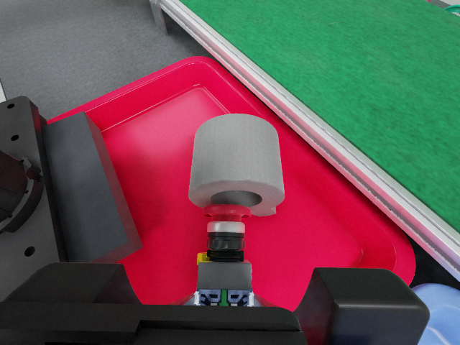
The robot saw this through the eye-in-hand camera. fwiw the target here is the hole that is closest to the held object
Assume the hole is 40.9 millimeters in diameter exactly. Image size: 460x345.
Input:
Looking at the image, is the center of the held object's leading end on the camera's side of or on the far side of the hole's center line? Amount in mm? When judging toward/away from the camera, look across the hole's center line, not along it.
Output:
Hard to tell from this view: probably between 2.0 mm to the far side and 12.0 mm to the far side. A closer look or another angle would help.
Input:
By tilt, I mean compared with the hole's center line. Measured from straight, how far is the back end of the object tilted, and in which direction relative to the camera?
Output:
9°, away from the camera
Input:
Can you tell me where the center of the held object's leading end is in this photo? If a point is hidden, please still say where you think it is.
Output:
(226, 206)
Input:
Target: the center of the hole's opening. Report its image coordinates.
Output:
(236, 200)
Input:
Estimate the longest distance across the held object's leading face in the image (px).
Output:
44 px
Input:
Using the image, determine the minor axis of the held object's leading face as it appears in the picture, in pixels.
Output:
7 px
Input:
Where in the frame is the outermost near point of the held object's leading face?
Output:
(226, 202)
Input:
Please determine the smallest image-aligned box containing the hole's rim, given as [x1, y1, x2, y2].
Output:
[210, 190, 262, 208]
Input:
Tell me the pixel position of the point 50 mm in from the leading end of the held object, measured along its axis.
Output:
(224, 274)
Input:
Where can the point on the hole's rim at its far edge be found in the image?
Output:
(235, 208)
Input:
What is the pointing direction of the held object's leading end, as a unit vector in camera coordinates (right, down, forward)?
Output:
[0.02, -0.95, 0.31]
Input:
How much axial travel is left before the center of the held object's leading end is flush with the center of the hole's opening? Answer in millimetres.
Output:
3.4 mm
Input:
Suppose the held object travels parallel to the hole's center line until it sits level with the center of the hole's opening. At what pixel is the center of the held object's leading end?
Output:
(226, 201)
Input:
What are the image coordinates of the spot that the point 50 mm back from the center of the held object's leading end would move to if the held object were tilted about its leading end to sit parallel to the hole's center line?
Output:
(225, 275)
